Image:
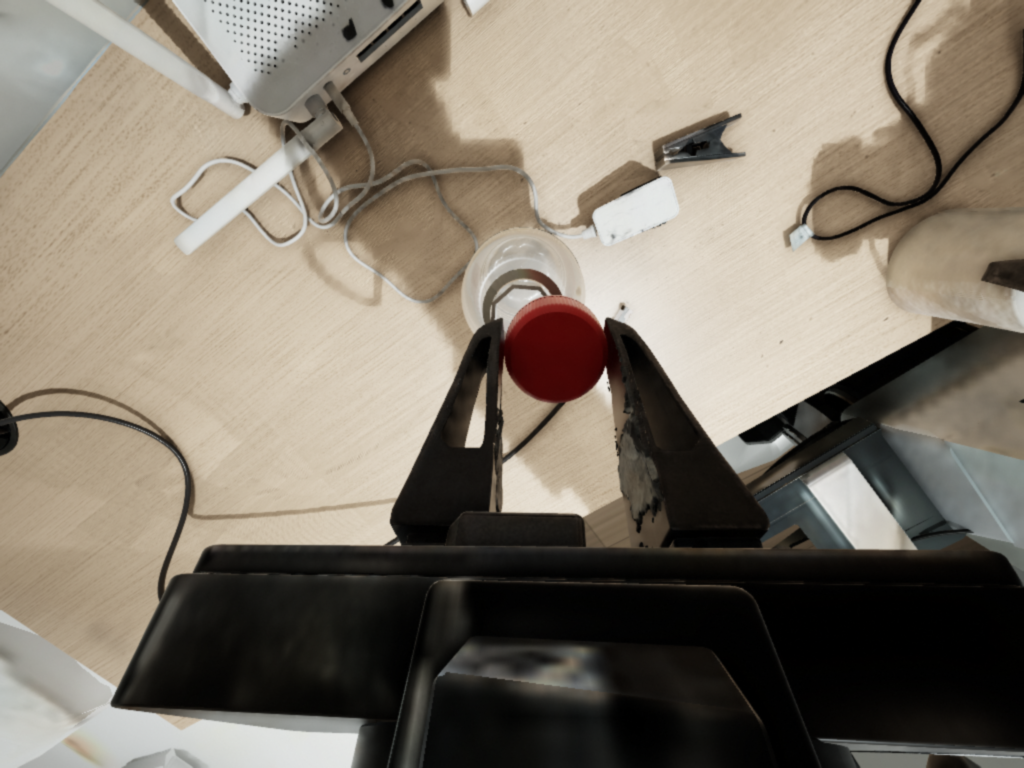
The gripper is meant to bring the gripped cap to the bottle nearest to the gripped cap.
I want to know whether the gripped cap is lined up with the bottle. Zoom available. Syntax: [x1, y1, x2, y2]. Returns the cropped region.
[410, 220, 630, 440]
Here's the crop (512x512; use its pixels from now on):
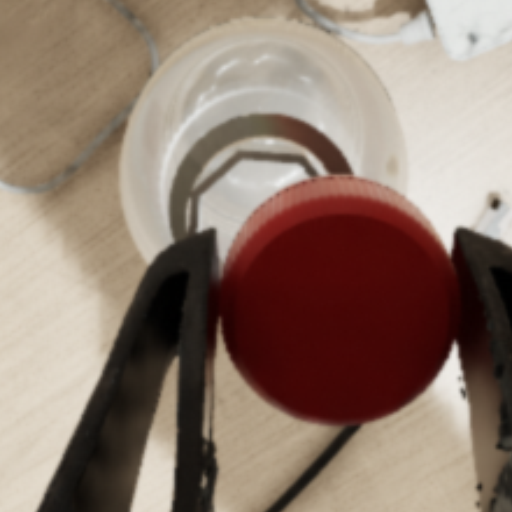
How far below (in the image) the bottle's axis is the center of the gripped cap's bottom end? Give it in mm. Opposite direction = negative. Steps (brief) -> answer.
Leading end at (334, 286), bottle at (264, 230)
Gap along the axis ≈ 18.7 mm
Pushed straight on, it lands at (325, 257)
Its miss has a component of 27.3 px down in the image
Scale that way ≈ 6.29 px/mm
Offset = 27.3 / 6.29 = 4.3 mm
Answer: 4.3
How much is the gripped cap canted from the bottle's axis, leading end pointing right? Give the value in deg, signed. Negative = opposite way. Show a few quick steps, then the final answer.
Leading end at (334, 286)
10 mm back along its center line: (337, 305)
If it were straight, that would be at (340, 305)
The difference has a component of 2.3 px left
At about 7.78 px/mm, that's 2.3 / 7.78 = 0.3 mm
Its back end leans asin(0.3 / 10) = 2° that way, so its leading end points right
Answer: 2
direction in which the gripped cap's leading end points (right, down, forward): [0.05, -0.35, 0.94]
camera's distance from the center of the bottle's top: 14.5 cm
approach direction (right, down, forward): [0.02, -0.34, 0.94]
